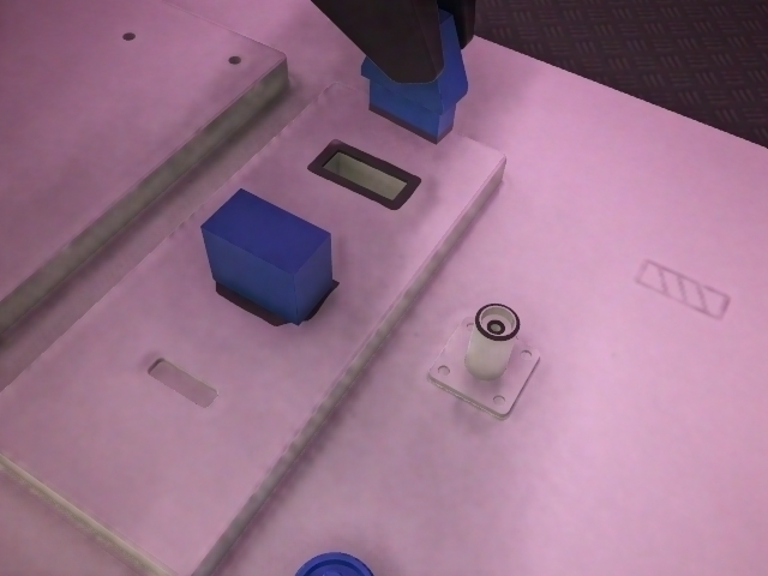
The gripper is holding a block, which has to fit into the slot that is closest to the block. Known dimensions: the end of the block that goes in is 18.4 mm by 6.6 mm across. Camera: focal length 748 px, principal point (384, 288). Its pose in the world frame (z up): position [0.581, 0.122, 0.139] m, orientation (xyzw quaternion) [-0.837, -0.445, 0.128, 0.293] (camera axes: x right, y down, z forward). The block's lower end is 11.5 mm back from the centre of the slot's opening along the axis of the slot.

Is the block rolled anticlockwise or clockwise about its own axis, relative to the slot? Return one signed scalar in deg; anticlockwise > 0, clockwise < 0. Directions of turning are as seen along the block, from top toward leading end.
-5
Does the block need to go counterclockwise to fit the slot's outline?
Yes
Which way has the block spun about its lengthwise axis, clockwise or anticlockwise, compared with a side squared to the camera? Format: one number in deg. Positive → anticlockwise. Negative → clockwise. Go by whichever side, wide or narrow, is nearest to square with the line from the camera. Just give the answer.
-32
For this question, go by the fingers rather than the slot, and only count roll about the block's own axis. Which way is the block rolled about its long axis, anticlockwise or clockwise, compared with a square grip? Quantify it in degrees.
clockwise, 5°
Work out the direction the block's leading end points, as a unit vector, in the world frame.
[0.00, 0.00, -1.00]
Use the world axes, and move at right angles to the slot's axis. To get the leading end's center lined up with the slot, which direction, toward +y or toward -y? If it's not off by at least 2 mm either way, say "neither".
-y
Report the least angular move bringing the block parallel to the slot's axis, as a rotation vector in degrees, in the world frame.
[0, 0, 0]
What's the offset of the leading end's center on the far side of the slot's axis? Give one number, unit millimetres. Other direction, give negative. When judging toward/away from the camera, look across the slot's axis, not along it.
6.2
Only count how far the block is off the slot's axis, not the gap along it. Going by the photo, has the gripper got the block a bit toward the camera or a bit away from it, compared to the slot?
A bit away from the camera, 6.2 mm.
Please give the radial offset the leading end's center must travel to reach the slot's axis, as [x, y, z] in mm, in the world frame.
[-0.8, -11.3, 0.0]
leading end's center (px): (410, 119)
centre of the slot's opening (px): (364, 173)
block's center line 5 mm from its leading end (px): (411, 101)
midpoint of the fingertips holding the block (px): (432, 61)
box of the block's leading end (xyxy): [368, 95, 452, 145]
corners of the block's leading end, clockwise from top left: (368, 109), (385, 95), (452, 129), (436, 145)
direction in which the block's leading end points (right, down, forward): [-0.04, 0.60, 0.80]
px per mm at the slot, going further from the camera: 3.1
